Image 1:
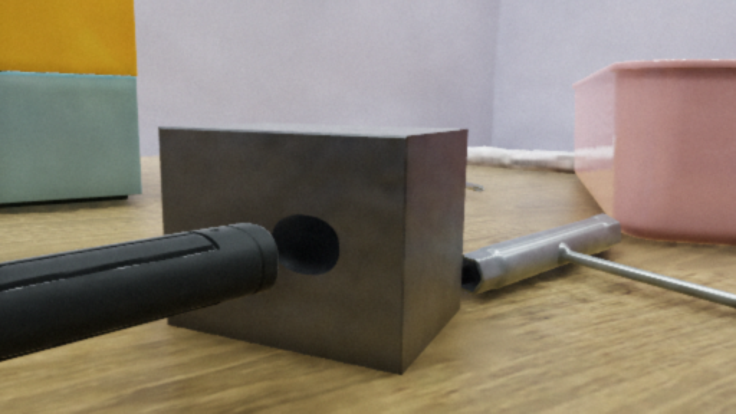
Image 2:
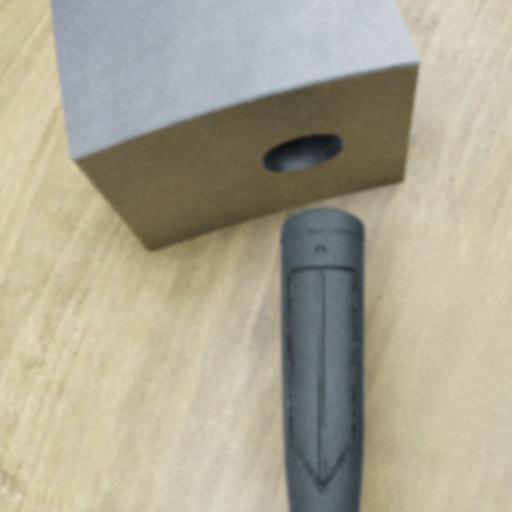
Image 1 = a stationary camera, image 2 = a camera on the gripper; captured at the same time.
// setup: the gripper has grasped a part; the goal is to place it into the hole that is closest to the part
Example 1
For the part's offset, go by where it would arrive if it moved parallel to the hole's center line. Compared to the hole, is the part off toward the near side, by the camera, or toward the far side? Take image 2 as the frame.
Toward the near side, 1.8 mm.
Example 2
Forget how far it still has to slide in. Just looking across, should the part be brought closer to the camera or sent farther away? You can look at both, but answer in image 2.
farther away
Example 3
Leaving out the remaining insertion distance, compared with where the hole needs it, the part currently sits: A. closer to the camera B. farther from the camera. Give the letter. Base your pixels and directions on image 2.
A
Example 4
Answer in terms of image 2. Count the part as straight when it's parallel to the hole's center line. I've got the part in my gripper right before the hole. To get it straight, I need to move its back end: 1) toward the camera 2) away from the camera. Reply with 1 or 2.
2
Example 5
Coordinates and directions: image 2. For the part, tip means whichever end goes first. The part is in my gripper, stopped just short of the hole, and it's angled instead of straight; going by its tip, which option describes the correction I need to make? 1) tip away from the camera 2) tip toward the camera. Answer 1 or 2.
2
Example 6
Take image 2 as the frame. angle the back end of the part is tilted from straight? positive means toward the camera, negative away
+2.4°
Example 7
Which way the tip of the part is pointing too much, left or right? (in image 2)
It points too much to the right.
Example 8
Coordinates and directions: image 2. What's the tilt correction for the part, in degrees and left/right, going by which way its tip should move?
14.6° left
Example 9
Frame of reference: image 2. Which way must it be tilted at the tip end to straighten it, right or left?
left
